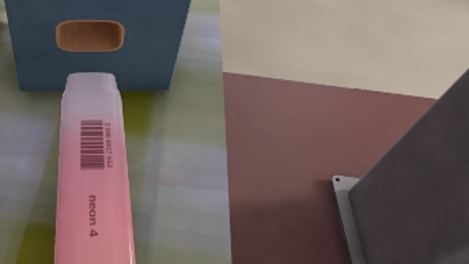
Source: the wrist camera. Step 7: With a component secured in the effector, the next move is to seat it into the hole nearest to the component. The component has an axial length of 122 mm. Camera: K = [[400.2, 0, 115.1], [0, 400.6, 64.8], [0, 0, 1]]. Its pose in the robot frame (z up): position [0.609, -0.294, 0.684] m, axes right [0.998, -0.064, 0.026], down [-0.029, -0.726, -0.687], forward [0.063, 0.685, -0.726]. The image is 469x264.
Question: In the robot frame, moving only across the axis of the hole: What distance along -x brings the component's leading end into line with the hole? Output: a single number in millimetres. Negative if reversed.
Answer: -0.2
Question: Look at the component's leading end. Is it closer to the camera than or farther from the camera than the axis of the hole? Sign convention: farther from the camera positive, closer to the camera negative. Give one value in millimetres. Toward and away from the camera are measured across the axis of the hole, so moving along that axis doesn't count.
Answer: -0.2
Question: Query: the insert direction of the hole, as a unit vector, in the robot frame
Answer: [0.00, 1.00, 0.00]
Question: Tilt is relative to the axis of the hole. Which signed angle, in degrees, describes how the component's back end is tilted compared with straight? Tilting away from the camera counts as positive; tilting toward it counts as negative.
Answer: +3°
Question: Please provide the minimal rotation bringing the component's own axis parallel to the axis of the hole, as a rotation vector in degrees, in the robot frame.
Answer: [-3, 0, 0]
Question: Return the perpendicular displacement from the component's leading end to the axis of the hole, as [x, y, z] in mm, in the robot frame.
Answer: [0.2, 0.0, -0.2]
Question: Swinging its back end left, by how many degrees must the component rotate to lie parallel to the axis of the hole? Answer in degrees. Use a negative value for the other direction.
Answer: 0
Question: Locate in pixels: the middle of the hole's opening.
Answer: (90, 36)
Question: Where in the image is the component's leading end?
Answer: (91, 79)
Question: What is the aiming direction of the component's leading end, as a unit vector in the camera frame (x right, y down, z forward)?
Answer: [-0.06, -0.76, 0.65]
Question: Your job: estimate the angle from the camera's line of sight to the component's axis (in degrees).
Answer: 51°
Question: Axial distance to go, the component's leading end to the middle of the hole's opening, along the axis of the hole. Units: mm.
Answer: 28.7 mm
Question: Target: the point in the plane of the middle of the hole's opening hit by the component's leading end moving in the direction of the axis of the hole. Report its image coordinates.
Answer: (89, 36)
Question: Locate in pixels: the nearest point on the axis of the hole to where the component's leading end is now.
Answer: (91, 80)
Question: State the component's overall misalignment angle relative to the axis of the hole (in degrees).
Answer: 3°
